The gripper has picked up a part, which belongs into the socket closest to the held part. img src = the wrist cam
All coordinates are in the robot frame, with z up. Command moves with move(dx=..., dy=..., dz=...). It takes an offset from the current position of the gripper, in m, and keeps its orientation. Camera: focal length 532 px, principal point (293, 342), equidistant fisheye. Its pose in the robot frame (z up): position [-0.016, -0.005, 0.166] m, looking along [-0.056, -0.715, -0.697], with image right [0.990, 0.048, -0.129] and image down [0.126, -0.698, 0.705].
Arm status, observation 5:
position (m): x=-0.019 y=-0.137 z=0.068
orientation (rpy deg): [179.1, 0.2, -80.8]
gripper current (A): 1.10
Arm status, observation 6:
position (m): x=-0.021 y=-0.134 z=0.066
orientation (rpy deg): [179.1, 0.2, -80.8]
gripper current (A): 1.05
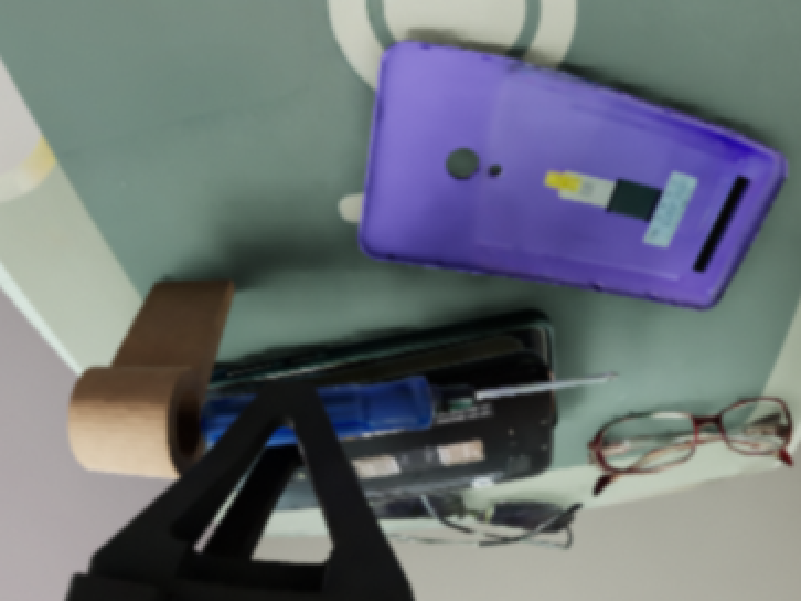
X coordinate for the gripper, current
-0.021 m
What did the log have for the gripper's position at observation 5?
x=-0.019 y=-0.137 z=0.068
